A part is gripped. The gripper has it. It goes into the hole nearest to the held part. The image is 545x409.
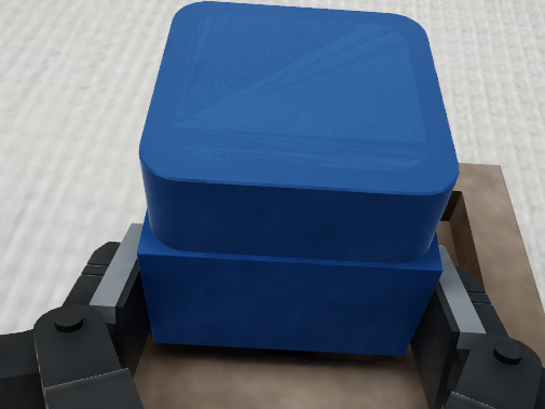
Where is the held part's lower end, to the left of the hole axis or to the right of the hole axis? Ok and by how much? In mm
left, 27 mm
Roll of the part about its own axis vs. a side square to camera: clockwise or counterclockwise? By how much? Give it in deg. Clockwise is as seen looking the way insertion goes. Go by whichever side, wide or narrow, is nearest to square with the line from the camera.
counterclockwise, 4 degrees
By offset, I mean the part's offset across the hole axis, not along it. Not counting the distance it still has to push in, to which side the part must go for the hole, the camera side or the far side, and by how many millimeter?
To the far side, 8 mm.
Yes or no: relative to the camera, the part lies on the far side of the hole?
No
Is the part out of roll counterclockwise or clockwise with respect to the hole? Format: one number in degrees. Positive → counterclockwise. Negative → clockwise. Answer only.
0
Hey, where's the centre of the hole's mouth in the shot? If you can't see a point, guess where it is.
x=374, y=262
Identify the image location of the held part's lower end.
x=282, y=248
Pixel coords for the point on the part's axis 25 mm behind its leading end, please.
x=289, y=189
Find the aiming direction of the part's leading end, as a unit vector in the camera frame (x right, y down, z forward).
[-0.06, 0.66, 0.75]
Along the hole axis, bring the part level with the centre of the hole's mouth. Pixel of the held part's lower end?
x=281, y=265
